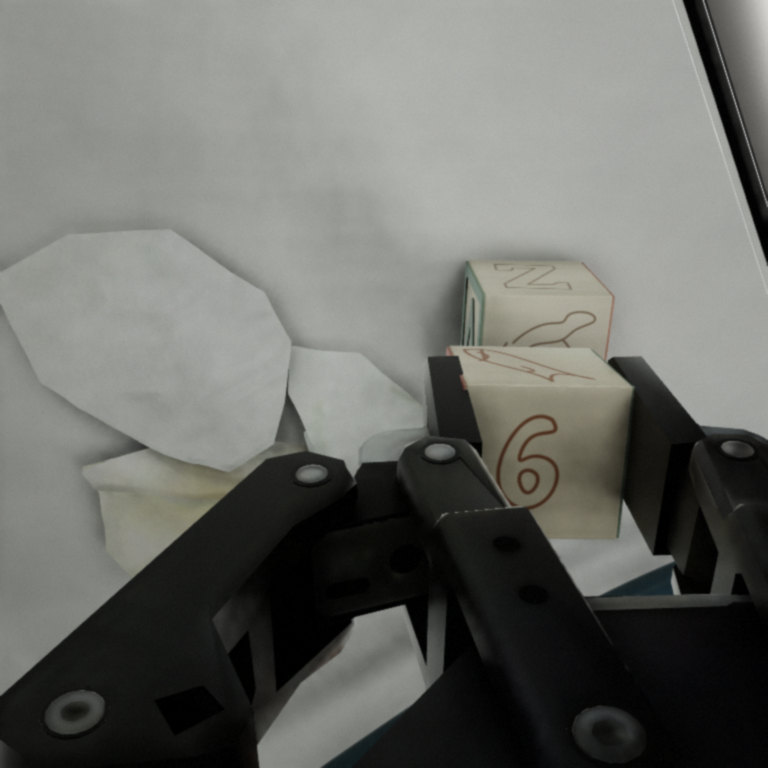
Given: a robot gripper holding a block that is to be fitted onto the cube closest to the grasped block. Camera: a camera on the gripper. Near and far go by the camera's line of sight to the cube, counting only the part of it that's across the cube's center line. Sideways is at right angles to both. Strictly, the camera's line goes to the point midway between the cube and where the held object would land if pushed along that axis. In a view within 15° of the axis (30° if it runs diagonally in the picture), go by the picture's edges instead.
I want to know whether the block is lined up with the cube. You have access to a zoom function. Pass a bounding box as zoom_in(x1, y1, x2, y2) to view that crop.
zoom_in(310, 190, 700, 580)
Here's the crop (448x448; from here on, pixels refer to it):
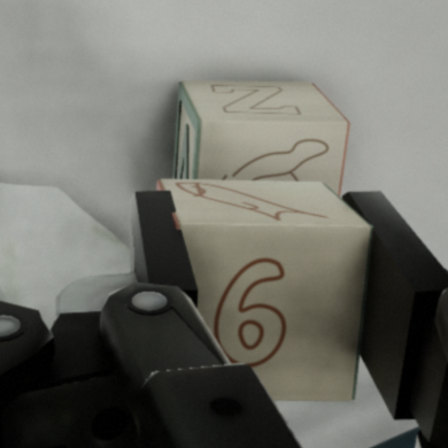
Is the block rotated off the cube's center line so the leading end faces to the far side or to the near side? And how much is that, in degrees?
Far side, 7 degrees
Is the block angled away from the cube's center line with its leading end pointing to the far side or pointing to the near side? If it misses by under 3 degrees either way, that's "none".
Far side
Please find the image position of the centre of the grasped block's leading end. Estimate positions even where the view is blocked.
(235, 257)
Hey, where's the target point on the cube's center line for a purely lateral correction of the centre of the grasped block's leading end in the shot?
(292, 234)
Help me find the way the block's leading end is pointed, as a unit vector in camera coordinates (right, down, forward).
[-0.03, -0.27, 0.96]
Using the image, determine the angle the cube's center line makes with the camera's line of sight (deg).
25 degrees
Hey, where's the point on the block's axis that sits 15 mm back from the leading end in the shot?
(250, 284)
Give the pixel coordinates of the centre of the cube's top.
(267, 190)
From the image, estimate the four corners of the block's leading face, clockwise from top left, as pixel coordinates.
(156, 178), (323, 181), (309, 332), (149, 330)
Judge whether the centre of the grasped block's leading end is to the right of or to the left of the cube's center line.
Left
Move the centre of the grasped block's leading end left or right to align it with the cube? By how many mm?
Right, 11.3 mm
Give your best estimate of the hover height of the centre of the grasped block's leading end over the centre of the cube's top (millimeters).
21.6 mm
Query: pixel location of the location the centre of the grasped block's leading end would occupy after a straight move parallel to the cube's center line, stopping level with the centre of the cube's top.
(215, 211)
